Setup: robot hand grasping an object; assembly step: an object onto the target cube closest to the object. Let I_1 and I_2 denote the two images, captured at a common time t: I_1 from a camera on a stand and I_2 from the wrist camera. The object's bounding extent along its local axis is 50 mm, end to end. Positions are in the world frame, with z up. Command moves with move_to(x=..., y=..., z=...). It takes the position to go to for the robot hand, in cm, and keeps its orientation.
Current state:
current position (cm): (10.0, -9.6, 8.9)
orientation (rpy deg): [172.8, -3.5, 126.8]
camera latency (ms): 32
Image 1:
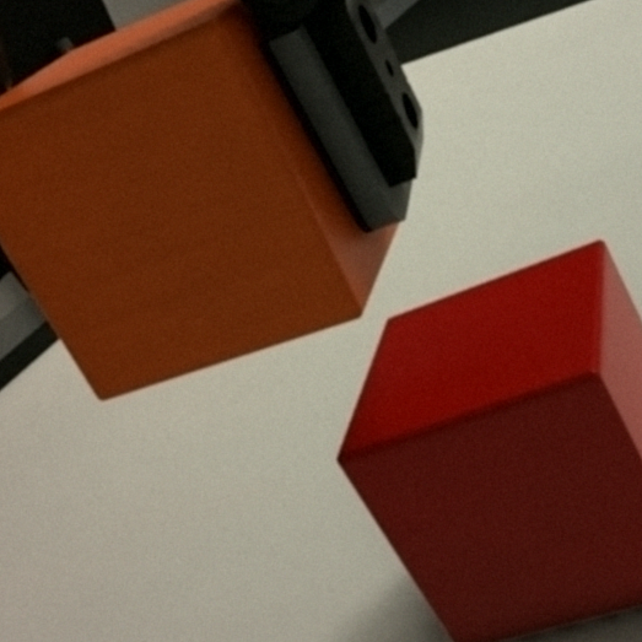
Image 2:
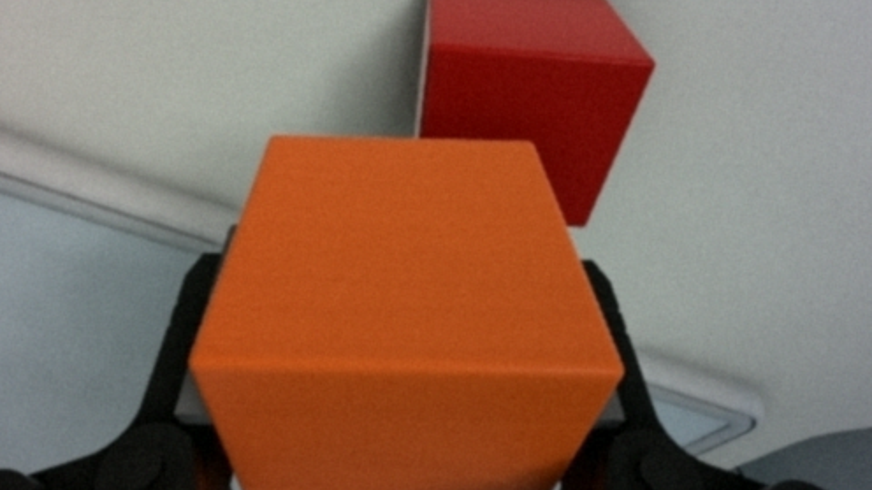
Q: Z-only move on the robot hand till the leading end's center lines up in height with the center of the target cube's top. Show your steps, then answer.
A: Now at (10.0, -9.6, 8.9)
Move by (0.0, 0.0, -2.7)
x: 10.0 + 0.0 = 10.0
y: -9.6 + 0.0 = -9.6
z: 8.9 - 2.7 = 6.2
=> move_to(x=10.0, y=-9.6, z=6.2)
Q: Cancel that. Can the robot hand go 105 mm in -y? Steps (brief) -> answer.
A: Now at (10.0, -9.6, 8.9)
Move by (0.0, -10.5, 0.0)
x: 10.0 + 0.0 = 10.0
y: -9.6 - 10.5 = -20.1
z: 8.9 + 0.0 = 8.9
=> move_to(x=10.0, y=-20.1, z=8.9)
